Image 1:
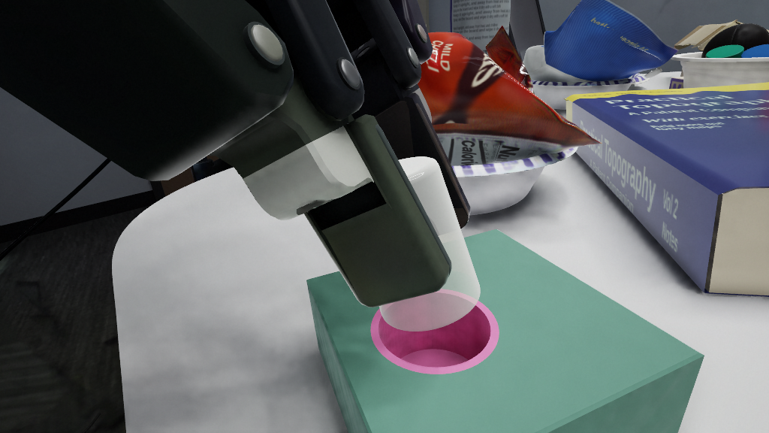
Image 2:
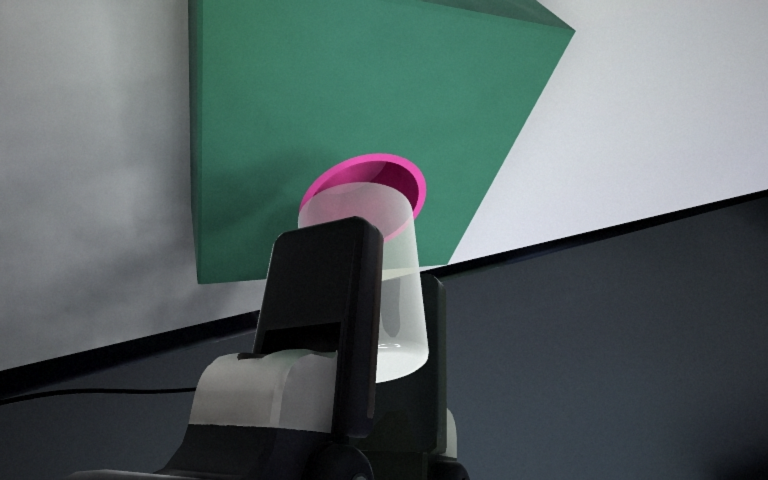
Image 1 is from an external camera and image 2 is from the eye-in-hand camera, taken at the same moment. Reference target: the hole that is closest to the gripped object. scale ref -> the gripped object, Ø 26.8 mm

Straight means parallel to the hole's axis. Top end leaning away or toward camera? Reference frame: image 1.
away
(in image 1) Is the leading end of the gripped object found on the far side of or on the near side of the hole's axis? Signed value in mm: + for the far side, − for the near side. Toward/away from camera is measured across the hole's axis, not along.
+4.3
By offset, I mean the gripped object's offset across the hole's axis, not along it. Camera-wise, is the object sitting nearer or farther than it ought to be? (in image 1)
farther
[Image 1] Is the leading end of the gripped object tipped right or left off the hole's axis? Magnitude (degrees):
13 degrees right
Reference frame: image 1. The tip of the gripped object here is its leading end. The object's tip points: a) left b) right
b
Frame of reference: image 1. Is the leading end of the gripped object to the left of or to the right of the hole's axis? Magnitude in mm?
0.8 mm left
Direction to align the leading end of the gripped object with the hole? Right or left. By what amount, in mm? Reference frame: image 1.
0.8 mm right
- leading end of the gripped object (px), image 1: (429, 297)
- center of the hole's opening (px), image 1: (433, 324)
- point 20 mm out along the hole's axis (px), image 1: (431, 257)
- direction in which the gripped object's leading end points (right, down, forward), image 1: [0.29, 0.90, 0.33]
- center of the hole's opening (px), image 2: (364, 207)
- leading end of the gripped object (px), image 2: (355, 219)
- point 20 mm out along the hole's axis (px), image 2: (391, 268)
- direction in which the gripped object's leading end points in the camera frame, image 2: [-0.13, -0.83, 0.54]
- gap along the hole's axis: 5.3 mm
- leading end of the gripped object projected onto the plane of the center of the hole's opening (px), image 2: (349, 204)
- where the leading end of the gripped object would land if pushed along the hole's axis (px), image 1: (430, 314)
